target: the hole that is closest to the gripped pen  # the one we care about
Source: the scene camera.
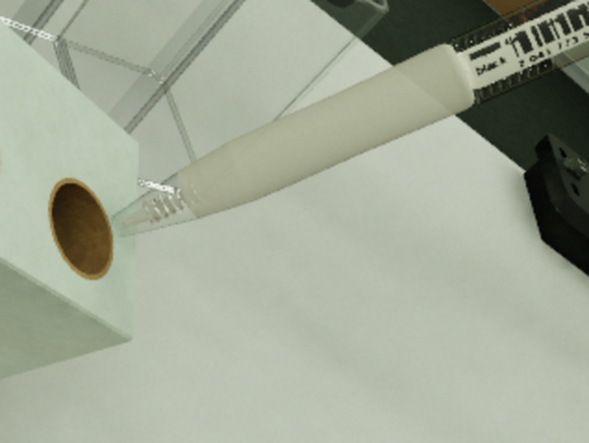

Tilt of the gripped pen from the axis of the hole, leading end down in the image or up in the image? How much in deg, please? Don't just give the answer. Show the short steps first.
Leading end at (116, 227)
50 mm back along its center line: (419, 92)
If it were straight, that would be at (425, 123)
The difference has a component of 33.2 px up in the image
At about 7.04 px/mm, that's 33.2 / 7.04 = 4.7 mm
Its back end leans asin(4.7 / 50) = 5° that way, so its leading end points down in the image
Answer: 5° down

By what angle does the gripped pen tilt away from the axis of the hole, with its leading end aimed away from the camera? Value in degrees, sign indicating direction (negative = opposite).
-14

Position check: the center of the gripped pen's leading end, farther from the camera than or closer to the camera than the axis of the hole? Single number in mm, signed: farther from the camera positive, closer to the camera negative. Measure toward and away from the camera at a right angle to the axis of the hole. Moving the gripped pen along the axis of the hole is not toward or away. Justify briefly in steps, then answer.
Leading end at (116, 227), hole at (82, 228)
Gap along the axis ≈ 2.8 mm
Pushed straight in, it lands at (100, 232)
Its miss has a component of 15.9 px farther from the camera
Scale that way ≈ 3.59 px/mm
Offset = 15.9 / 3.59 = 4.4 mm
Answer: 4.4
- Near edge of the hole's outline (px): (56, 237)
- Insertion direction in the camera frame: [-0.91, 0.30, 0.29]
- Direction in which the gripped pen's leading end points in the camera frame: [-0.91, 0.40, 0.06]
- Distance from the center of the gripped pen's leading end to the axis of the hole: 4.6 mm
